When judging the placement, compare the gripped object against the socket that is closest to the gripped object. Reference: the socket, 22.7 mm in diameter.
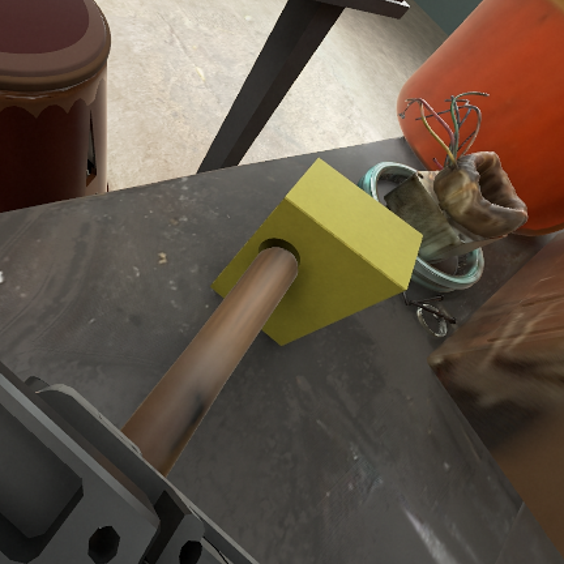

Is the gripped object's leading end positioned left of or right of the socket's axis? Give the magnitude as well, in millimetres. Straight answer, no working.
2.2 mm right

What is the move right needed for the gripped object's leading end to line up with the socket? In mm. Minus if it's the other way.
-2.2

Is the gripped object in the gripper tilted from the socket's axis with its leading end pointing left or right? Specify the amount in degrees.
1 deg right

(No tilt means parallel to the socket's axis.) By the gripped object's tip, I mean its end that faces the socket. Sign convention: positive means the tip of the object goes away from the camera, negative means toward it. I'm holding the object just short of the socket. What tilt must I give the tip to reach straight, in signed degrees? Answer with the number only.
4

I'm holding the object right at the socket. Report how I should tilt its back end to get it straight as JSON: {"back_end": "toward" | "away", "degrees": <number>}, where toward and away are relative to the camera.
{"back_end": "toward", "degrees": 4}

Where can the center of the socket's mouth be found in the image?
(278, 256)

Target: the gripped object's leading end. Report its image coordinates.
(281, 259)

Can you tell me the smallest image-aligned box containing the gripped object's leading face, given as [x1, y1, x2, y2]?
[264, 245, 298, 273]

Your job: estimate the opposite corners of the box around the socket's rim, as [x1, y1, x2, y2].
[258, 238, 300, 273]

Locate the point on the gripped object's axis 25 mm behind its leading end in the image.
(258, 291)

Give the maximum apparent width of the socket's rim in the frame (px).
44

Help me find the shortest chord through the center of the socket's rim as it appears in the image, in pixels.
33

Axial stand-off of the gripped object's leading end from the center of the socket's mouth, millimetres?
1.2 mm

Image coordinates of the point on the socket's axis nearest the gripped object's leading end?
(277, 257)

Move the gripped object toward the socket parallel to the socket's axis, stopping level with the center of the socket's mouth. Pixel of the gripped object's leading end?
(281, 258)
